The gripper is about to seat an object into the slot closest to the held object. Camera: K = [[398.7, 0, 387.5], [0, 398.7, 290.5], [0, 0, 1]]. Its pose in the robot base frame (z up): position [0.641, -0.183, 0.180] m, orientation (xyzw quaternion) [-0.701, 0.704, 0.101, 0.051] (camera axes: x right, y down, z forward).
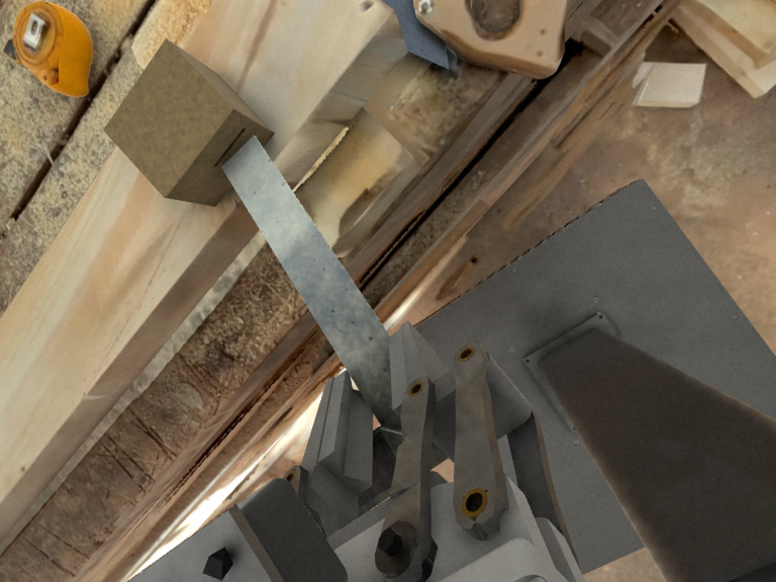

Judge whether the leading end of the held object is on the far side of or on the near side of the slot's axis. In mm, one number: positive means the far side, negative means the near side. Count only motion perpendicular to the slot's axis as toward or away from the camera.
4

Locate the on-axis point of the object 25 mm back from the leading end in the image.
(257, 182)

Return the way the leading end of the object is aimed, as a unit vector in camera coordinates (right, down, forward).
[-0.55, -0.79, 0.28]

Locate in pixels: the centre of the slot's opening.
(229, 147)

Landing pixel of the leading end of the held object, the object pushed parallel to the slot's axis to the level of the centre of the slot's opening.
(234, 148)

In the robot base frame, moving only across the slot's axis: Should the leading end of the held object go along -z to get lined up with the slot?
no

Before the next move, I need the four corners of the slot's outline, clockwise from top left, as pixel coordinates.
(243, 127), (245, 129), (216, 166), (213, 165)

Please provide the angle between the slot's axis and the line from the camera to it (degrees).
56

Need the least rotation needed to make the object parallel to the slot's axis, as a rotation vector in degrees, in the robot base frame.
[9, -9, 6]

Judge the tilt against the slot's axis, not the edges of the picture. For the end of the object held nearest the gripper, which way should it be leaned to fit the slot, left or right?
right

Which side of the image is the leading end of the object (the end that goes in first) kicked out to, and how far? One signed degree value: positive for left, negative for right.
-9°

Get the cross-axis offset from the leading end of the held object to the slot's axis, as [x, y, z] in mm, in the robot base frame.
[-0.7, 0.8, 4.1]

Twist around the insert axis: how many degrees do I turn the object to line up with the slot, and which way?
3°, counterclockwise

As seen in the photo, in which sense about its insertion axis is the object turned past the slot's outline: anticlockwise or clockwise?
clockwise

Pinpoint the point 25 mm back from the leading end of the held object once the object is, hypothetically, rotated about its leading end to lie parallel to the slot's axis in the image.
(266, 181)

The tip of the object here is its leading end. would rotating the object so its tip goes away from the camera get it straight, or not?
no

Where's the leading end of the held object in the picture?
(238, 151)
